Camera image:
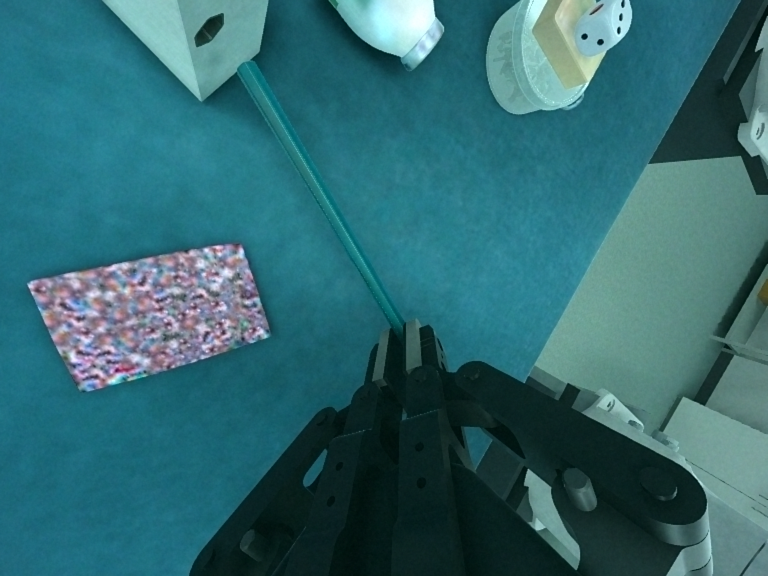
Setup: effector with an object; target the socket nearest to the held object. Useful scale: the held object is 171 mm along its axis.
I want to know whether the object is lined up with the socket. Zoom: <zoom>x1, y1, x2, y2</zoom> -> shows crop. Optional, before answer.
<zoom>120, 0, 330, 210</zoom>
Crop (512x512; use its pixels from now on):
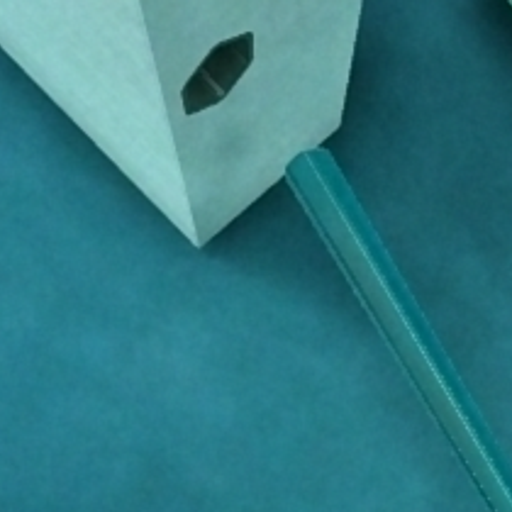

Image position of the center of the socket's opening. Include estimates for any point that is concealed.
(218, 74)

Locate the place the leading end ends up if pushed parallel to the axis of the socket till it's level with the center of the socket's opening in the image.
(241, 86)

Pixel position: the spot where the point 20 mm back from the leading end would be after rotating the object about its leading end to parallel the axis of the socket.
(414, 290)

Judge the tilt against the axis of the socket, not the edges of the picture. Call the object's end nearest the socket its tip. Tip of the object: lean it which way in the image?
Left

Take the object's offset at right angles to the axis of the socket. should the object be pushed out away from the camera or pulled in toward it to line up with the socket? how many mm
pulled in toward the camera, 7.6 mm

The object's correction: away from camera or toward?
Toward the camera.

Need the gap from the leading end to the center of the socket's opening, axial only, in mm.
9.9

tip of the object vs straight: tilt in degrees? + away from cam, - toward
+7°

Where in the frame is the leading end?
(304, 160)

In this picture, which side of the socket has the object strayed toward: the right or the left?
It has strayed toward the right.
